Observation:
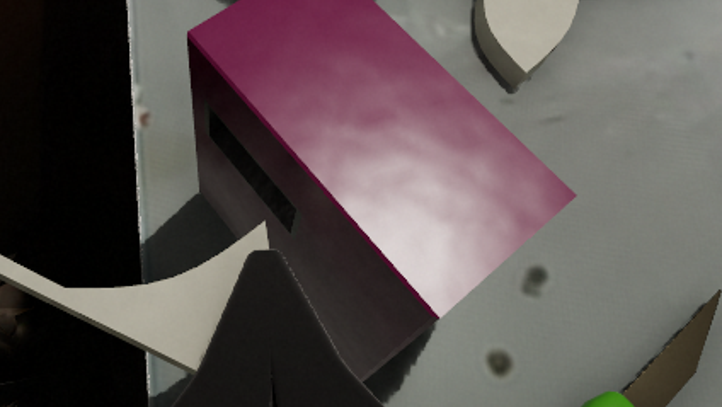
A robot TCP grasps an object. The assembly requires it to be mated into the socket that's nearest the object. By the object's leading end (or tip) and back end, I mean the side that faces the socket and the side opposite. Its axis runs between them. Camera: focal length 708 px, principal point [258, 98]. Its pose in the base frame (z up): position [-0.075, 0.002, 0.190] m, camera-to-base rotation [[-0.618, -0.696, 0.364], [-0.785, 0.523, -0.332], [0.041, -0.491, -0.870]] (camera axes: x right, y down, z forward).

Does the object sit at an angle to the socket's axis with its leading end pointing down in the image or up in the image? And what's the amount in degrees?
Up, 26°
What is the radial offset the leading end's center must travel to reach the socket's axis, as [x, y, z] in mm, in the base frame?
[12.1, 0.0, -4.7]
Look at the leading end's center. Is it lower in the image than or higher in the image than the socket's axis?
Lower
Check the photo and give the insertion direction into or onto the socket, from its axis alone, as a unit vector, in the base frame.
[0.00, -1.00, 0.00]
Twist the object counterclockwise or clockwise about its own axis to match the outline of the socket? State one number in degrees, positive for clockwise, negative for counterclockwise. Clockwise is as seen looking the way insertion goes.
+3
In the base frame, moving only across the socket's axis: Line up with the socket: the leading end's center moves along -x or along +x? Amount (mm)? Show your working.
Move down in the image ≈ -10.4 mm, along [-0.96, 0.00, -0.27]
Move farther from the camera ≈ 7.8 mm, along [0.27, 0.00, -0.96]
x: -10.4 × -0.96 + 7.8 × 0.27 = 12.1 mm
Answer: +x, 12.1 mm
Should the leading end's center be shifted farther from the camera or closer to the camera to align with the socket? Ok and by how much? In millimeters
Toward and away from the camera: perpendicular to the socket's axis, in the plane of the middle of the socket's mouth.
Farther, 7.8 mm
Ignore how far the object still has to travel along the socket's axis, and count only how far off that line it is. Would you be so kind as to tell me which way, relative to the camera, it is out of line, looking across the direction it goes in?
Toward the camera
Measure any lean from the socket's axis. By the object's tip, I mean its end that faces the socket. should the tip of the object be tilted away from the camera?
no
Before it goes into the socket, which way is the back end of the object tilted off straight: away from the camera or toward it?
The back end is tilted 6° toward the camera.
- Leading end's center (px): [265, 229]
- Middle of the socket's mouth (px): [249, 170]
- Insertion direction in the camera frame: [0.78, -0.52, 0.33]
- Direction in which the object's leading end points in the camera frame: [0.42, -0.80, 0.44]
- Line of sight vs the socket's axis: 74°
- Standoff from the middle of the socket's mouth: 6.0 mm
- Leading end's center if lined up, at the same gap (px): [223, 188]
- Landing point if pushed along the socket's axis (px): [292, 209]
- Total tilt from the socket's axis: 27°
